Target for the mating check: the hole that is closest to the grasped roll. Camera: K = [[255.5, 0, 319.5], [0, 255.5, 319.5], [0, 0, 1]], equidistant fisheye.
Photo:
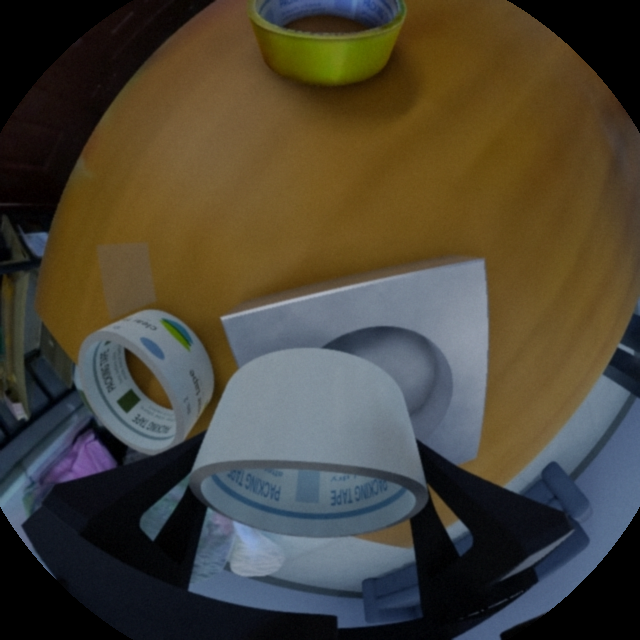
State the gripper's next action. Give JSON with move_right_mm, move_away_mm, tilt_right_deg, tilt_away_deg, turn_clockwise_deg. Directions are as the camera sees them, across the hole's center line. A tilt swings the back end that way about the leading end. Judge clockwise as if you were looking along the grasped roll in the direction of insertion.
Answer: {"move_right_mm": 31.4, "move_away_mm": 7.5, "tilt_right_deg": 4, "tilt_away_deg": -13, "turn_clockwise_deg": 0}
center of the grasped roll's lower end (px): (313, 422)
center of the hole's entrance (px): (375, 407)
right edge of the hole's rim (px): (452, 390)
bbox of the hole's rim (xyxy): [290, 325, 452, 463]
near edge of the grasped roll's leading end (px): (290, 349)
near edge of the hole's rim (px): (368, 327)
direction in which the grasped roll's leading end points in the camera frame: [0.03, -0.48, 0.87]
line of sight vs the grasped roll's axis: 52°
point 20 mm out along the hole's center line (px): (383, 431)
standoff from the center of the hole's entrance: 14.6 mm
